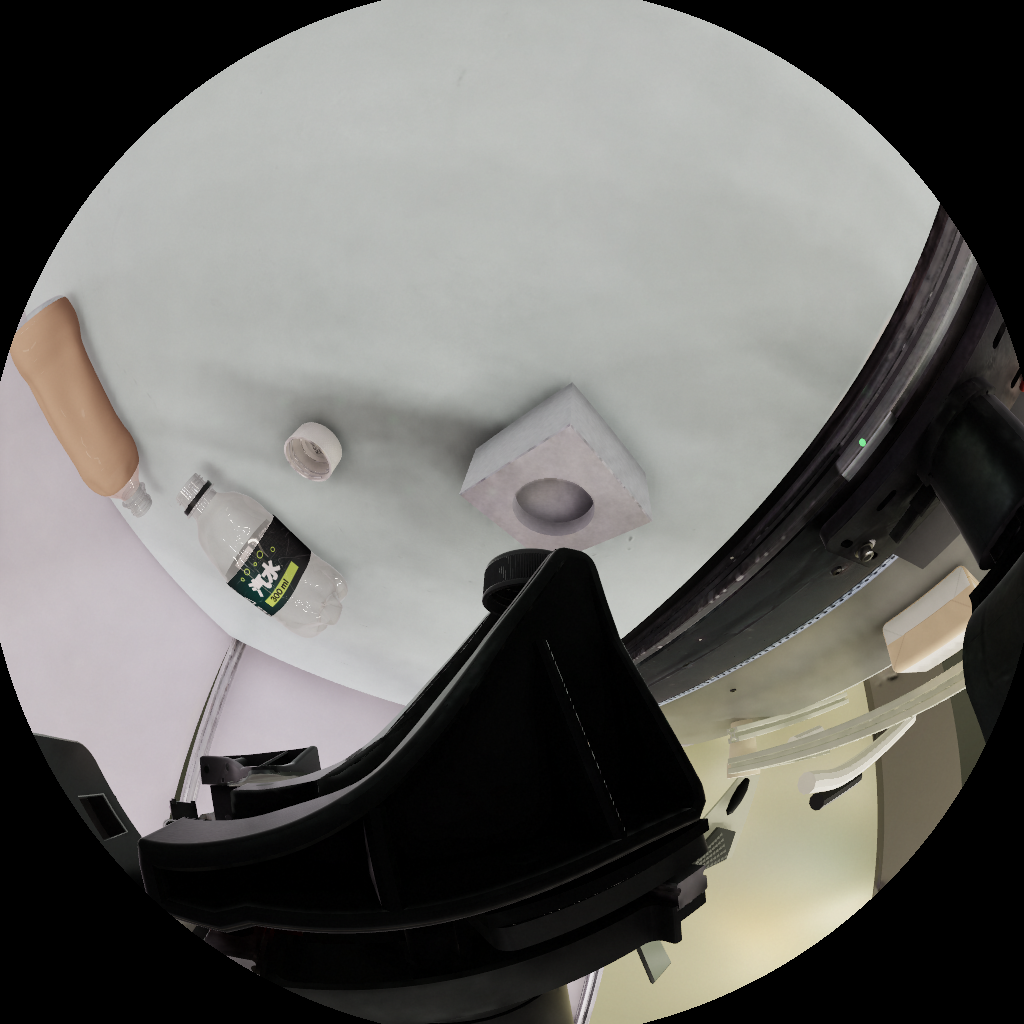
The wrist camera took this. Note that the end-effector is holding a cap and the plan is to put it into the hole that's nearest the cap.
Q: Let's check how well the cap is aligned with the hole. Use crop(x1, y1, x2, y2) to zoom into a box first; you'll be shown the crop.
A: crop(470, 370, 720, 620)
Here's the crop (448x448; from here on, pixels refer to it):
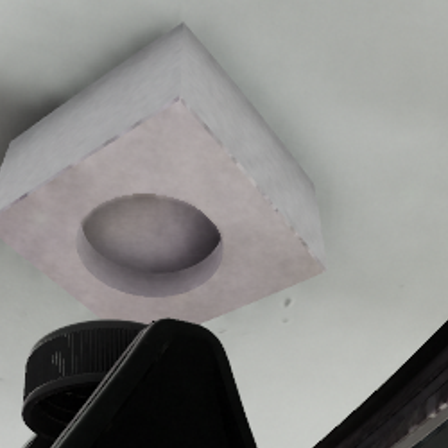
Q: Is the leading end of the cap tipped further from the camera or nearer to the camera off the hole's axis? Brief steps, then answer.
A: Leading end at [107, 356]
10 mm back along its center line: [107, 406]
If it were straight, that would be at [99, 403]
The difference has a component of 2.6 px further from the camera
At about 2.79 px/mm, that's 2.6 / 2.79 = 0.9 mm
Its rear end leans asin(0.9 / 10) = 5° that way, so its leading end points nearer to the camera
So: nearer
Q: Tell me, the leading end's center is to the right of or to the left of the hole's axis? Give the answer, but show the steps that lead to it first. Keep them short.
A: Leading end at [107, 356], hole at [149, 249]
Gap along the axis ≈ 30.7 mm
Pushed straight in, it lands at [124, 238]
Its miss has a component of 26.0 px to the left
Scale that way ≈ 4.62 px/mm
Offset = 26.0 / 4.62 = 5.6 mm
So: left
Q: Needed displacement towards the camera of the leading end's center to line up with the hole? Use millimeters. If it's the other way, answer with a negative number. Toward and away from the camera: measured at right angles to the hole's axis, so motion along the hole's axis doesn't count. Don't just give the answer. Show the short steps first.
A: Leading end at [107, 356], hole at [149, 249]
Gap along the axis ≈ 30.7 mm
Pushed straight in, it lands at [124, 238]
Its miss has a component of 8.0 px nearer to the camera
Scale that way ≈ 3.22 px/mm
Offset = 8.0 / 3.22 = 2.5 mm
So: -2.5
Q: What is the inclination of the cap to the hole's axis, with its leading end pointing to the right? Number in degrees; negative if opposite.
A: -8
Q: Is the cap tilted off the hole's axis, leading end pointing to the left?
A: yes
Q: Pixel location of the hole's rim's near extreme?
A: [156, 194]
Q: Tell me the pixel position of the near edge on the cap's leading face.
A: [111, 315]
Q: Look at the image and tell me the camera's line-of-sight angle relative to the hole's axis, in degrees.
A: 46
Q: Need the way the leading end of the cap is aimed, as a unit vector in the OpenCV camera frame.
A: [0.01, -0.79, 0.61]
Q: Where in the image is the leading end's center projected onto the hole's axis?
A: [136, 368]
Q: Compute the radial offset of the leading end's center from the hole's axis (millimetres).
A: 6.2
